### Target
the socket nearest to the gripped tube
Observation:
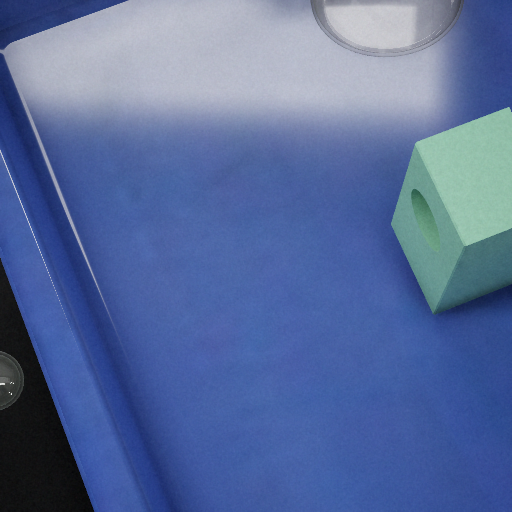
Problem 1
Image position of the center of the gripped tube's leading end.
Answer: x=21, y=370
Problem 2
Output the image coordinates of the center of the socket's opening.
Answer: x=425, y=220
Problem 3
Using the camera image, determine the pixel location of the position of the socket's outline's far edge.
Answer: x=417, y=223
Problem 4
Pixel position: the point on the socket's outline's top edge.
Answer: x=413, y=189
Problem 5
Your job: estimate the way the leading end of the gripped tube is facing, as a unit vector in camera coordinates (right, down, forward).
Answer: [0.94, -0.35, -0.04]
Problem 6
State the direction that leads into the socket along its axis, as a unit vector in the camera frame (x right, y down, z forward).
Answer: [0.92, -0.36, 0.14]
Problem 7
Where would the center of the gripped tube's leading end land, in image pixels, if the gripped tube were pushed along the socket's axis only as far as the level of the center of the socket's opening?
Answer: x=432, y=211
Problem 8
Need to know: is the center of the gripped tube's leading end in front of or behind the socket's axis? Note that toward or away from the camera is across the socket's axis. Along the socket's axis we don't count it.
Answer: In front
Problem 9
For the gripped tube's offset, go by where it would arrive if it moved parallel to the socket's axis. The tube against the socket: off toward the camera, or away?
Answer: toward the camera
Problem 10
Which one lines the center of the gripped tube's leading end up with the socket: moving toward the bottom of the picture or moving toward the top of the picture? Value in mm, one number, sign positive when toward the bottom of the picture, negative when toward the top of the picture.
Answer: 1.9
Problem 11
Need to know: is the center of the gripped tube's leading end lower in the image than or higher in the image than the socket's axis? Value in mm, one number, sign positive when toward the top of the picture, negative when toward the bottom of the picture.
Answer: 1.9
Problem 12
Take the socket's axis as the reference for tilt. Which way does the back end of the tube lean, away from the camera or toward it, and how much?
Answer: Away from the camera, 11 degrees.
